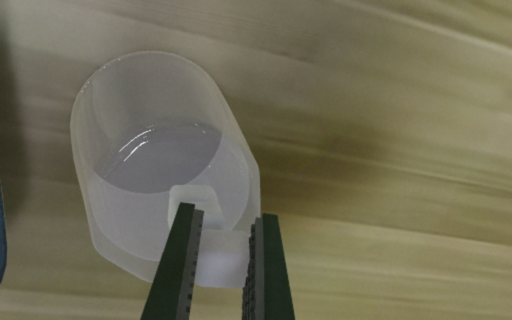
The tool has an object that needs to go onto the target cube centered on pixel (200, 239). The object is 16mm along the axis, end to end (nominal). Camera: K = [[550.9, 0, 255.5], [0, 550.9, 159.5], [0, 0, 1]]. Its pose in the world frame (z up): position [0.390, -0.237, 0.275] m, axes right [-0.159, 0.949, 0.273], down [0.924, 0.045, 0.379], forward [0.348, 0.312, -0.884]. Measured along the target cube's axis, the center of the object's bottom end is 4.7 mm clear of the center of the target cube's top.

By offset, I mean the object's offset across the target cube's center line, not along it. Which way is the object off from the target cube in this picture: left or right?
right
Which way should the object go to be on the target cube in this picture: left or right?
left
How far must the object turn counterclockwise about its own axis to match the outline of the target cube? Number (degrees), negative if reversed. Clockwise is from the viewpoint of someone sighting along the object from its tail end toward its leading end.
-5
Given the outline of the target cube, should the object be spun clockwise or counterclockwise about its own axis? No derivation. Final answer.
clockwise
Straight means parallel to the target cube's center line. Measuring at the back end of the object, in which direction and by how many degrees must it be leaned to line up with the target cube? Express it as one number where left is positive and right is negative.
-14°
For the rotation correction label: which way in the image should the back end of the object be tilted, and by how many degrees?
Right, 14°
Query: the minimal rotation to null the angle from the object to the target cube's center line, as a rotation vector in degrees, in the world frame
[-15, -2, 0]
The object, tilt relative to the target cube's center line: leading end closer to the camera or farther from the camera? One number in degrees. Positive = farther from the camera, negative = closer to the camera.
+5
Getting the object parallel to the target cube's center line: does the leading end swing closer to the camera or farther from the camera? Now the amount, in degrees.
closer, 5 degrees
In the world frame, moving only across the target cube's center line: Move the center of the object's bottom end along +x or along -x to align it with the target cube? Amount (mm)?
+x, 0.8 mm
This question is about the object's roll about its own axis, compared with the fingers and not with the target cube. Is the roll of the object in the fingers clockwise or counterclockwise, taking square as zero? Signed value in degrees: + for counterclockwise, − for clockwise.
+5
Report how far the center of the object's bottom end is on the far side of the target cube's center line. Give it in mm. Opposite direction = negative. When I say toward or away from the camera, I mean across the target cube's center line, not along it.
+2.1
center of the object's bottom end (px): (223, 244)
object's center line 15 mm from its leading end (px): (221, 270)
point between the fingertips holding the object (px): (223, 244)
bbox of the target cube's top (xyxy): [175, 218, 226, 259]
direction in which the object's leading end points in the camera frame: [-0.02, -0.38, 0.92]
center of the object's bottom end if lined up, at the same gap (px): (203, 246)
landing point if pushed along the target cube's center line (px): (220, 237)
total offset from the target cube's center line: 6.5 mm
